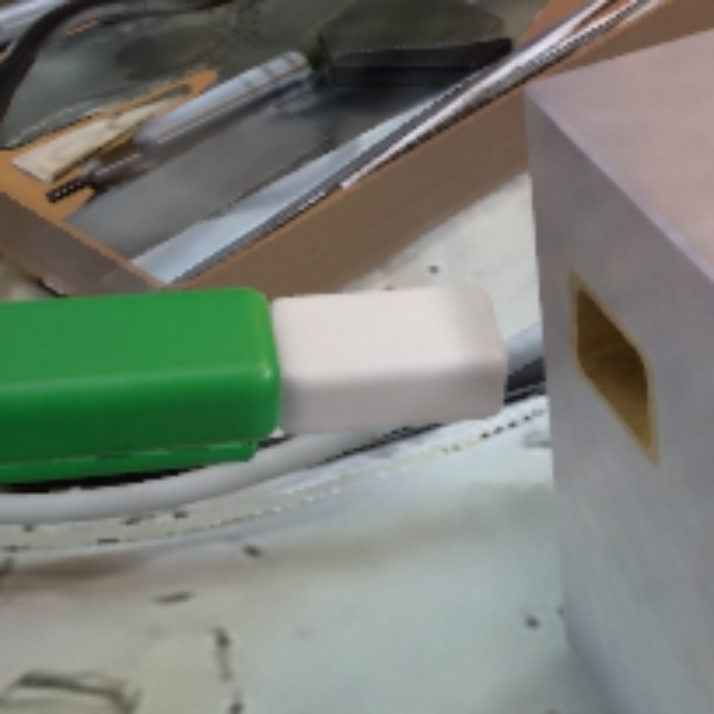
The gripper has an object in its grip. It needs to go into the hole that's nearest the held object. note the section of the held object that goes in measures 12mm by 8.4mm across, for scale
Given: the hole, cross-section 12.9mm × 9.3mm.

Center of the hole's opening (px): (611, 364)
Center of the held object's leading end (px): (497, 350)
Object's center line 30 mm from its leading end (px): (98, 381)
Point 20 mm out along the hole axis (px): (383, 446)
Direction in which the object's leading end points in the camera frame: [0.97, -0.08, 0.25]
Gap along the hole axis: 10 mm
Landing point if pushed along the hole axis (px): (608, 311)
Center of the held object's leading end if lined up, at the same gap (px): (503, 403)
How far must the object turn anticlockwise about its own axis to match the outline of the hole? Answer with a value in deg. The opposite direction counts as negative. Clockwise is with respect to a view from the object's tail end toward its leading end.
7.3
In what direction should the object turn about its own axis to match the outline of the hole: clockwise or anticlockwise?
Anticlockwise
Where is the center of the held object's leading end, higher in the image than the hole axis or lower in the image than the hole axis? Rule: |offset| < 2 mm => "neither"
Higher
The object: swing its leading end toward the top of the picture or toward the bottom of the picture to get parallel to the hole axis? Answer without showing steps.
Up
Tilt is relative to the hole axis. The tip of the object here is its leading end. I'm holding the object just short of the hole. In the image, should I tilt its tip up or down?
Up
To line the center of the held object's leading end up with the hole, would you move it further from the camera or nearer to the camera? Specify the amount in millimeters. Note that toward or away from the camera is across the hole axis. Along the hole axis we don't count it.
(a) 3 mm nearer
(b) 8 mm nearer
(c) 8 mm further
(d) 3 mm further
d
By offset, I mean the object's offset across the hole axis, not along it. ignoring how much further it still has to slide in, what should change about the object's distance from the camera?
make it farther
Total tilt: 15.0°
